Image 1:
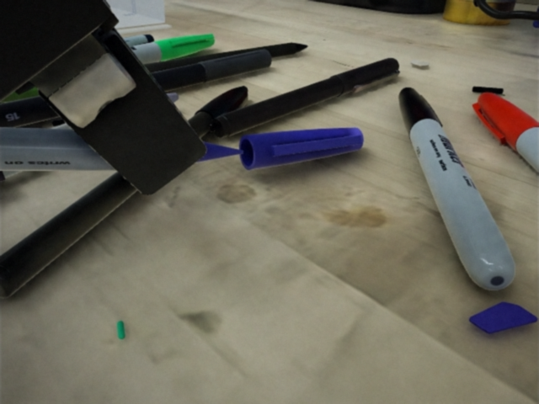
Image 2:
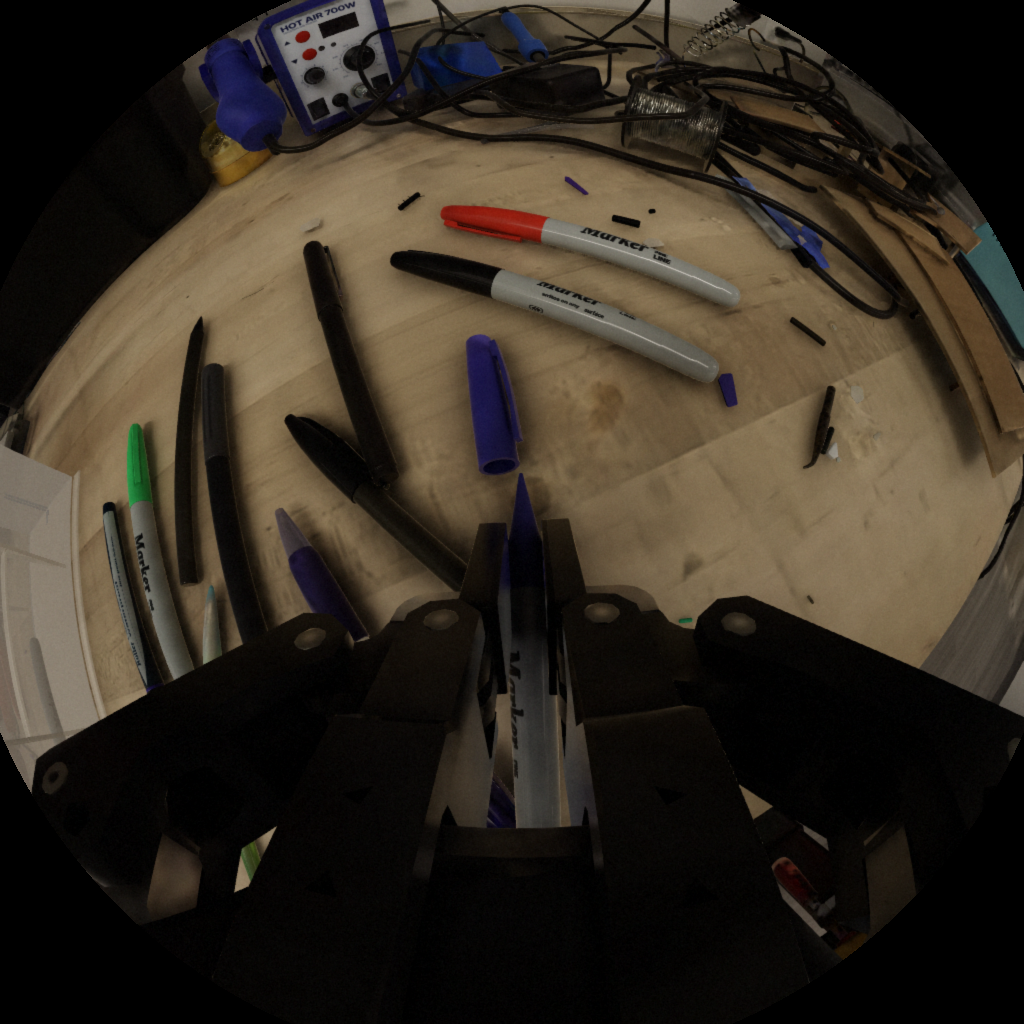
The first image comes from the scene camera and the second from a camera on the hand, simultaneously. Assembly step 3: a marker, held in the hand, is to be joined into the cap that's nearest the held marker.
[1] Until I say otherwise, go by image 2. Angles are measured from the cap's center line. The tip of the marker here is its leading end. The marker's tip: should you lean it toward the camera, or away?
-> toward
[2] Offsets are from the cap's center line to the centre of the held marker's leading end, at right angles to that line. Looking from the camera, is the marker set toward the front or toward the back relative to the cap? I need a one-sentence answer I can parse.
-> It is set toward the front.
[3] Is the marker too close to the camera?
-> Yes.
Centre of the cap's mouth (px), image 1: (246, 152)
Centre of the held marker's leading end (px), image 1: (243, 152)
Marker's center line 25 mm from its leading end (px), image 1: (163, 151)
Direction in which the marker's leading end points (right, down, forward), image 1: [0.90, -0.04, 0.43]
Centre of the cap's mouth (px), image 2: (499, 466)
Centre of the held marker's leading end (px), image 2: (520, 473)
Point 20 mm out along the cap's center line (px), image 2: (510, 534)
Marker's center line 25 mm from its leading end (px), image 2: (526, 562)
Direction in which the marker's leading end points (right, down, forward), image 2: [-0.04, -0.93, 0.37]
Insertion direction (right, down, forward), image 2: [-0.16, -0.94, 0.30]
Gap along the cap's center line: 4.5 mm
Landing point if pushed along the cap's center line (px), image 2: (518, 458)
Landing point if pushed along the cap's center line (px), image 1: (255, 150)
